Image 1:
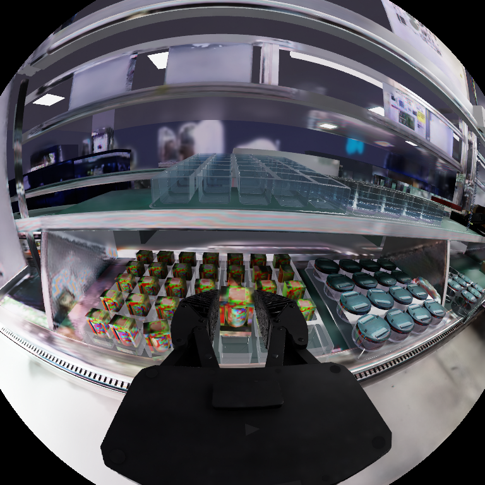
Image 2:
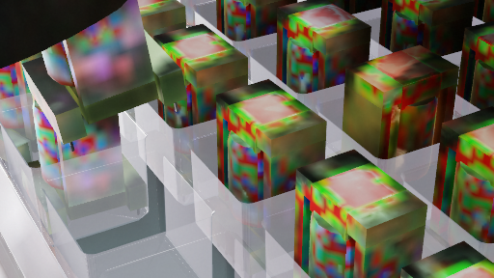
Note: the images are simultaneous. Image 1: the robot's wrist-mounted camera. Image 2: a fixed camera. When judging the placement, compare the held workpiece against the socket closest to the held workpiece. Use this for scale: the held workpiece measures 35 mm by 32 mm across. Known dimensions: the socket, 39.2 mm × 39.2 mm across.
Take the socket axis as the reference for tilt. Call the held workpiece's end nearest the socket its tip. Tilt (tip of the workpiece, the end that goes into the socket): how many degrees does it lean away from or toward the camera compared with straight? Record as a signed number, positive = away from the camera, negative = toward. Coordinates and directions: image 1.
8°

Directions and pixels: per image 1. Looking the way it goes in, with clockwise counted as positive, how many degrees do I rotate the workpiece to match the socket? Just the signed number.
-2

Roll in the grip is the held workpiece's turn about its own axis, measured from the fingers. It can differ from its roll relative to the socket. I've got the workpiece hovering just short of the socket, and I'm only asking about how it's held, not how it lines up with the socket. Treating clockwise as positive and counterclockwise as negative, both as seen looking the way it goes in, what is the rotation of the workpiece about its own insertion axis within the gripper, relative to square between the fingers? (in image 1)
2°

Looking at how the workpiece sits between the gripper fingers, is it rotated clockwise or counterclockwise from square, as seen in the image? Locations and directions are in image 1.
Clockwise

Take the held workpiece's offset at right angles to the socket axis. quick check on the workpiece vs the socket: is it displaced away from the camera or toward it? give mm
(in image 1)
toward the camera, 2.2 mm

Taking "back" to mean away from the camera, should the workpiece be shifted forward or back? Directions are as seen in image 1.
back

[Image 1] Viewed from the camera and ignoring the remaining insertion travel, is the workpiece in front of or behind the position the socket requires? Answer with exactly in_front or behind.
in_front
